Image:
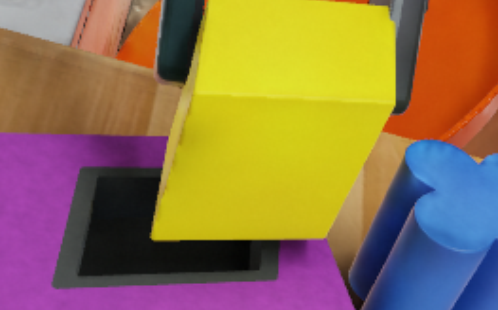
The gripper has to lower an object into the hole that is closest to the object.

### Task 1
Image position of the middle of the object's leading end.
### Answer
(245, 191)

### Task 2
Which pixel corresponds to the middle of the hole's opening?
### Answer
(178, 223)

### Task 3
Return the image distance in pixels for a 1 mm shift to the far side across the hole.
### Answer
3.2

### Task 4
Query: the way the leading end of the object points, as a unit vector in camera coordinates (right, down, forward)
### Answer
[-0.29, 0.52, 0.80]

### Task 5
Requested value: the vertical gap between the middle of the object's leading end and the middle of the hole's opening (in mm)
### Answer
8.4 mm

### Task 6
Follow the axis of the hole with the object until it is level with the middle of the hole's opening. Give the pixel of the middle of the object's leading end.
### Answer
(237, 218)

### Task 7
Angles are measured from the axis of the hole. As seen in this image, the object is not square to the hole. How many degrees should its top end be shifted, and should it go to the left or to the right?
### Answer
3 degrees, to the left

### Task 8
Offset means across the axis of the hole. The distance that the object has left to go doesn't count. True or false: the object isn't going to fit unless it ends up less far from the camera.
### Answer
True

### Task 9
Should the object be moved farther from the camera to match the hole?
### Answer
No

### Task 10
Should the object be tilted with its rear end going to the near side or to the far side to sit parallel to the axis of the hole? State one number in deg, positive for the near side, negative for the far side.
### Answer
-3

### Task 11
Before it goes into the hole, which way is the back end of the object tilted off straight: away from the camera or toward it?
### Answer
The back end is tilted 3° toward the camera.
